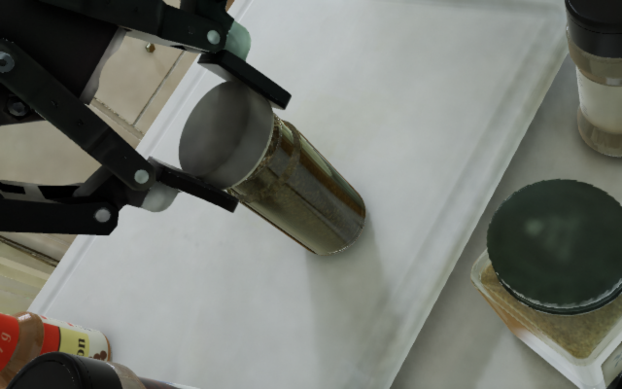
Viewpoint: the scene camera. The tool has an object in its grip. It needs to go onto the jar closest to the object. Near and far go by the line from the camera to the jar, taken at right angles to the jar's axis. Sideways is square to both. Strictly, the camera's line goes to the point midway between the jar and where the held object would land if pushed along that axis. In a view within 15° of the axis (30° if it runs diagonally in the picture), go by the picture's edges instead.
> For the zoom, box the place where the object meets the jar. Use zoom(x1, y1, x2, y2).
zoom(170, 80, 330, 240)
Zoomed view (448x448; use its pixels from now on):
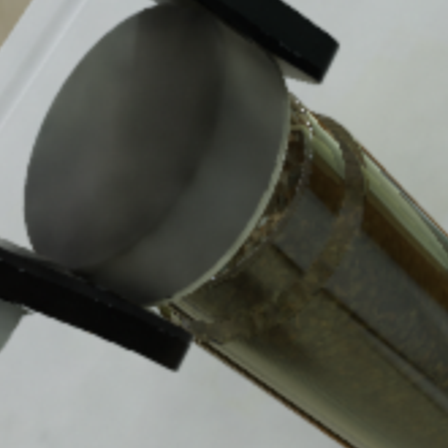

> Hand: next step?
Tilt the object's back end 9 degrees up in the image and 5 degrees towards the camera, pivoting on its leading end. Move the object 1.0 mm up in the image. Then push it straight on.

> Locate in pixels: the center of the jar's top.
[207, 184]

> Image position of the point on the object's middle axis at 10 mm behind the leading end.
[134, 144]

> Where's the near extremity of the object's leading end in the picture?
[252, 233]

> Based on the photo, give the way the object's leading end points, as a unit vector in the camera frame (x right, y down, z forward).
[0.62, 0.34, 0.70]

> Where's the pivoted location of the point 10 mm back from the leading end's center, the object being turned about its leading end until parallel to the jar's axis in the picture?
[143, 137]

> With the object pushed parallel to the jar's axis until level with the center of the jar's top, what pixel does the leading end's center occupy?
[205, 190]
